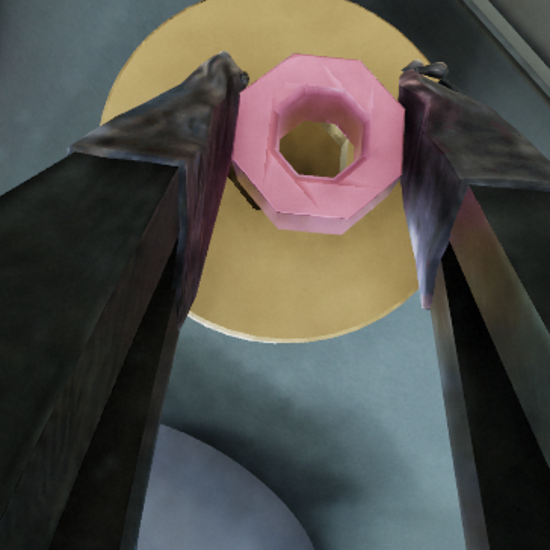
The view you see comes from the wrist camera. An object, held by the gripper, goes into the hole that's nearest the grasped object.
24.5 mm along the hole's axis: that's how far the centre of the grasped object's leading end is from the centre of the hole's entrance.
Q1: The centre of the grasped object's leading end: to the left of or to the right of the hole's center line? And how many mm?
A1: right, 2 mm
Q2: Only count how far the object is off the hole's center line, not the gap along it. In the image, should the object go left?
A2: Yes
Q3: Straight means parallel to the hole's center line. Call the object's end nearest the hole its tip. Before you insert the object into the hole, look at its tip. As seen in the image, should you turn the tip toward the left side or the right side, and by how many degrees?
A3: The left side, 5 degrees
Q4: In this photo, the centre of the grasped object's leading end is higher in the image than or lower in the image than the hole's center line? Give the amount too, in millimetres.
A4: lower, 7 mm
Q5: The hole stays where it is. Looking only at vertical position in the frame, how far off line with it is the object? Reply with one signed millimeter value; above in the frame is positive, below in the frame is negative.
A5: -7 mm
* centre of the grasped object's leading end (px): (315, 159)
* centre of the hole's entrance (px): (286, 152)
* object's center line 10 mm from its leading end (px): (318, 140)
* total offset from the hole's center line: 8 mm
